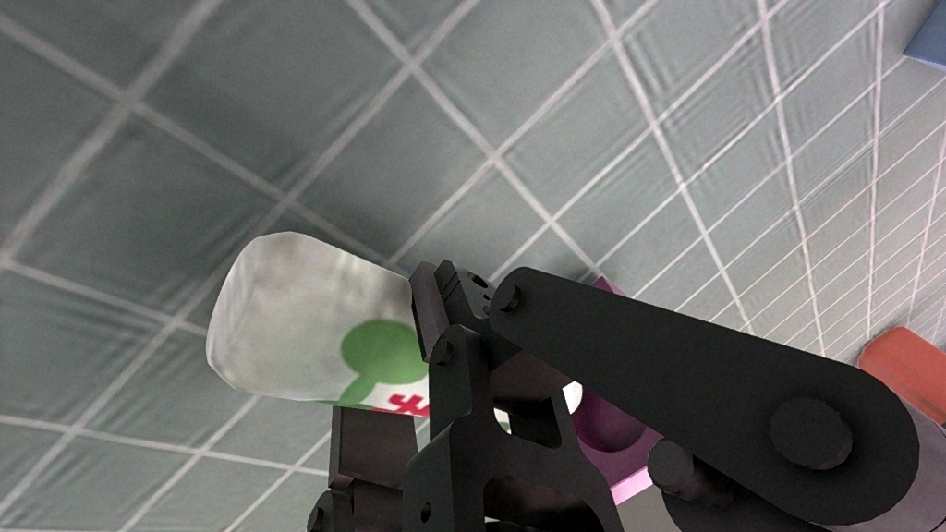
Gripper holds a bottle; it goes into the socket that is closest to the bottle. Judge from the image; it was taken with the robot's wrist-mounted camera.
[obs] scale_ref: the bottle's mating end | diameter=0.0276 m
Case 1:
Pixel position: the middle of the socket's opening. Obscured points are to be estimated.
(606, 405)
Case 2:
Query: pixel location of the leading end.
(564, 392)
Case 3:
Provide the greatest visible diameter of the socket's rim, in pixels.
90
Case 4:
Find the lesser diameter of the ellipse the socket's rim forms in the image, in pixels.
82
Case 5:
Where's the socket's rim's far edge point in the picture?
(570, 391)
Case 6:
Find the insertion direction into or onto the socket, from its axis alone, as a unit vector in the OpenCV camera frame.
[0.63, 0.37, 0.68]
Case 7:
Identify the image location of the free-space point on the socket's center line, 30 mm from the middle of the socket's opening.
(564, 389)
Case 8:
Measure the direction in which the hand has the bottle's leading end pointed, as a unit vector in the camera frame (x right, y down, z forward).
[0.74, 0.33, 0.58]
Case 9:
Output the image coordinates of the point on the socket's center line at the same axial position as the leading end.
(596, 401)
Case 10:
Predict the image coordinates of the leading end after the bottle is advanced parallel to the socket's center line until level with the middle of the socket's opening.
(574, 396)
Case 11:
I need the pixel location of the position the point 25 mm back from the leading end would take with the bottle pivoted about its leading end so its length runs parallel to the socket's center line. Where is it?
(526, 378)
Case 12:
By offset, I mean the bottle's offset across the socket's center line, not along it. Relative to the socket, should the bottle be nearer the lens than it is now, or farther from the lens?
Nearer
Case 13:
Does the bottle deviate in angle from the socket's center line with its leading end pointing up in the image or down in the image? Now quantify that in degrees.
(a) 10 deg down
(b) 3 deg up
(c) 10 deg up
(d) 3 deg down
b
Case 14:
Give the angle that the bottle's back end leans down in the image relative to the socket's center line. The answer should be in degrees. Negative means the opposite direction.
+3
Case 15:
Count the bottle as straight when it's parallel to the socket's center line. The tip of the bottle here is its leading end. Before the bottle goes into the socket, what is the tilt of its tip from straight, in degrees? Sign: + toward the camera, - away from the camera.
+8°
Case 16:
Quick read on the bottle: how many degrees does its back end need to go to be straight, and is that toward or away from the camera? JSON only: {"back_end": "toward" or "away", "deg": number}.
{"back_end": "toward", "deg": 8}
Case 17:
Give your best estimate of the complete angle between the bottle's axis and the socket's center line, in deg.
9
